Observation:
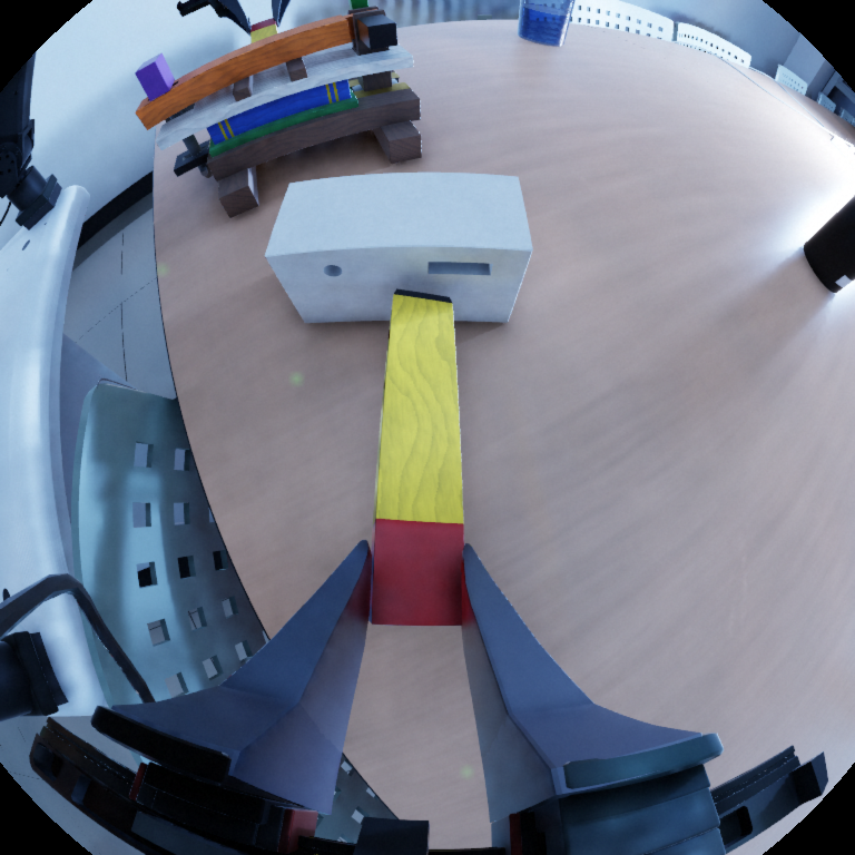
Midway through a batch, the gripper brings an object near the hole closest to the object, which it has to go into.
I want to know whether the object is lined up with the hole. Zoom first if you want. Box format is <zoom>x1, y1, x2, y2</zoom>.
<zoom>230, 210, 580, 560</zoom>
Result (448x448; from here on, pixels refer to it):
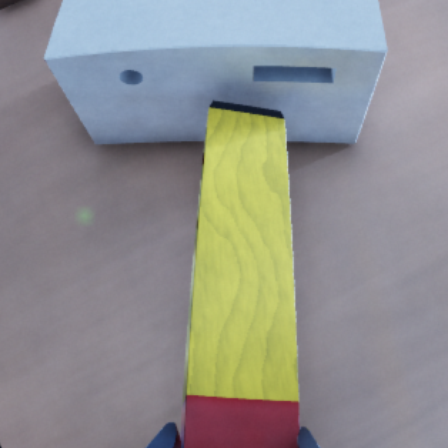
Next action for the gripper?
Swing the object's rear end 13° away from the camera, pivoting on its leading end. Roll it 12° counterclockwise, as seen from its rear end. Move the object 16 mm right and 9 mm towards the camera. Then push it straight in.
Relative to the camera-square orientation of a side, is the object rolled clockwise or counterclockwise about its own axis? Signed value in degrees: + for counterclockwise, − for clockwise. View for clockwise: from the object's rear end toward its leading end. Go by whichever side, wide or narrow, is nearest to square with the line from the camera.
-10
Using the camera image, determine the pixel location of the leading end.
[246, 106]
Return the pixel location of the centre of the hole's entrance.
[294, 74]
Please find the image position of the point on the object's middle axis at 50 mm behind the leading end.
[243, 227]
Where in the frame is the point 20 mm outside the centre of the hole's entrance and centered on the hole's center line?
[295, 123]
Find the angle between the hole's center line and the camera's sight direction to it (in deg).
51°
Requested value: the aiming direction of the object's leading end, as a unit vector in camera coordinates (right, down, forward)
[0.02, -0.89, 0.45]
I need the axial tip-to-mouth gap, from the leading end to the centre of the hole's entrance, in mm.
8 mm
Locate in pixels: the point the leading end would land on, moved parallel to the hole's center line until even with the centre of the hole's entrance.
[247, 89]
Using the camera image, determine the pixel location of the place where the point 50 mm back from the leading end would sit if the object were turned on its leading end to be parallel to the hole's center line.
[243, 243]
